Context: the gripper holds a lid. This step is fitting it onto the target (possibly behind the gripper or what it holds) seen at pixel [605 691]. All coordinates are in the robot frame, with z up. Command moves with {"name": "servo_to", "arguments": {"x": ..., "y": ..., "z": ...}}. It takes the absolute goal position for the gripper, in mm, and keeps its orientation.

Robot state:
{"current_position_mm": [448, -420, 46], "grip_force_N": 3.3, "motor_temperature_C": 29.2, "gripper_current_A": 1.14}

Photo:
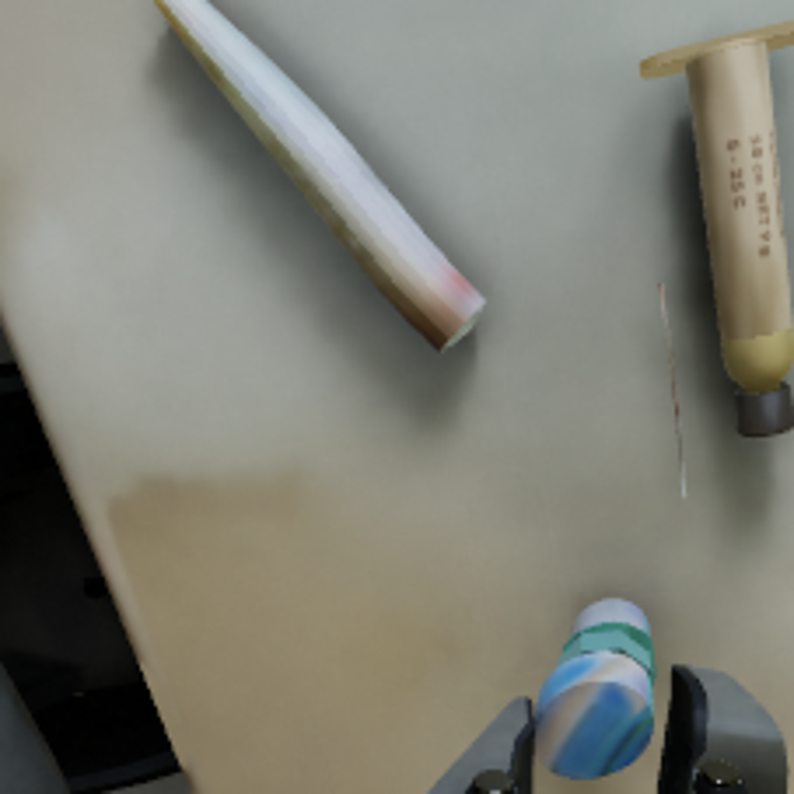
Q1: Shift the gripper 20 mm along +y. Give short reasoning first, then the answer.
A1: Now at [448, -420, 46]
Move by [0, 20, 0]
x: 448 + 0 = 448
y: -420 + 20 = -400
z: 46 + 0 = 46
=> {"name": "servo_to", "arguments": {"x": 448, "y": -400, "z": 46}}

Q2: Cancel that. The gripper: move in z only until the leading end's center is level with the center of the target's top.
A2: {"name": "servo_to", "arguments": {"x": 448, "y": -420, "z": 41}}
